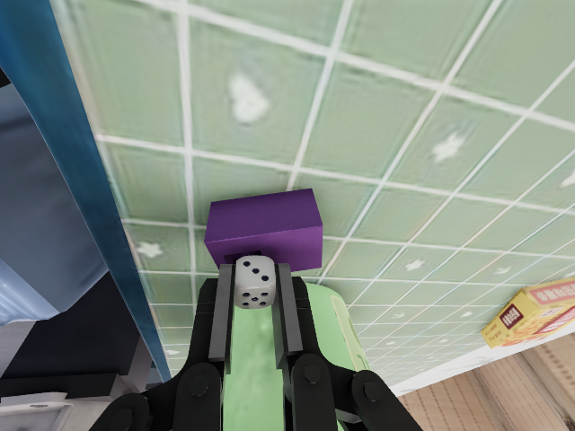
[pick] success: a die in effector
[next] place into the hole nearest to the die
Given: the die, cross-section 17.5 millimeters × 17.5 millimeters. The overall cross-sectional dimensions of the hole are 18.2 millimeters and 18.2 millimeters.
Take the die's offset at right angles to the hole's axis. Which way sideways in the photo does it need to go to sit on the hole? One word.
left
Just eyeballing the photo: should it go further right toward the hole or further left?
It should go further left.
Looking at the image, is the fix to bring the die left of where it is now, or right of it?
The fix is to bring it left.
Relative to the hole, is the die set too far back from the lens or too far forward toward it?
Too far forward toward the lens, 4.4 mm.
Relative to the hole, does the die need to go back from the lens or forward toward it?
Back from the lens, 4.4 mm.
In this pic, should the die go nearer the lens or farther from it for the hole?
Farther
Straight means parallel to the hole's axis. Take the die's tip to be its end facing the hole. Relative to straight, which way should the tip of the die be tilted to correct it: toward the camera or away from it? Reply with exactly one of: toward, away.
toward
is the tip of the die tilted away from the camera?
yes
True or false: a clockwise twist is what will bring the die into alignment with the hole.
False
